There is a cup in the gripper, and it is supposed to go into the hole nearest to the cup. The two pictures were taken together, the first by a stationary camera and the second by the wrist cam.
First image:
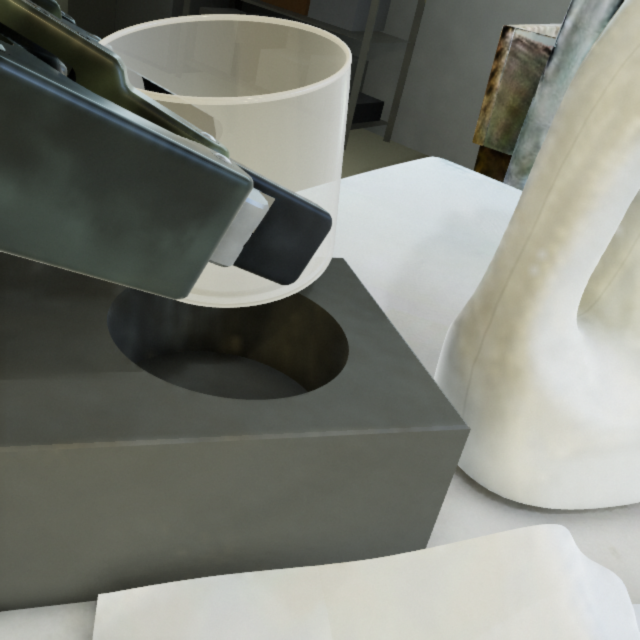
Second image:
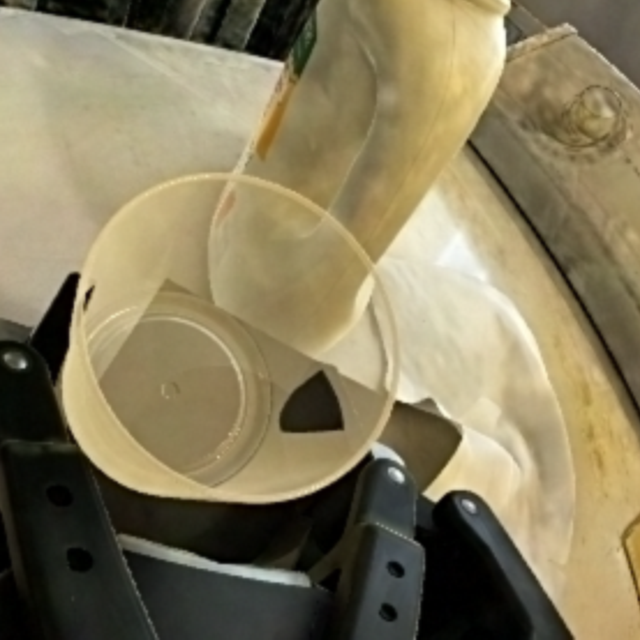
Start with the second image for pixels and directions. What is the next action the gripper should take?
Tilt the cup's rear end 13 degrees toward the top of the picture, pivoting on its leading end. Shift the cup 22.5 mm right and 16.9 mm toward the bottom of the picture. Then guide it straight in.
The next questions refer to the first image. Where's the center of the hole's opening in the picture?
(231, 327)
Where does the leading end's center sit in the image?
(232, 254)
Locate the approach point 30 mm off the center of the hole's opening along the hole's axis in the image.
(249, 226)
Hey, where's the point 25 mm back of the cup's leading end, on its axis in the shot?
(228, 177)
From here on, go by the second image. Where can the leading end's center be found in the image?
(168, 391)
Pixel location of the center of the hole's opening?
(235, 461)
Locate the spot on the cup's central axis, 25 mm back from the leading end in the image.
(197, 369)
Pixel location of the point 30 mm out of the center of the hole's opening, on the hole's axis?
(284, 423)
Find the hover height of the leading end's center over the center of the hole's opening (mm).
8.3 mm
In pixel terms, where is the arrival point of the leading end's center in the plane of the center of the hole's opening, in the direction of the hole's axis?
(160, 403)
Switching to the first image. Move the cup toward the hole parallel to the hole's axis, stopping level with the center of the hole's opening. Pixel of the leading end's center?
(228, 278)
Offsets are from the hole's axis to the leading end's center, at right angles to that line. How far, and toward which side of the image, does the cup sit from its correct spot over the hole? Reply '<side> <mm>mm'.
left 3.2mm
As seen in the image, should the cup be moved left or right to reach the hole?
Right
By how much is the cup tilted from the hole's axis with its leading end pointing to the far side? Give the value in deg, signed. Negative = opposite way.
7
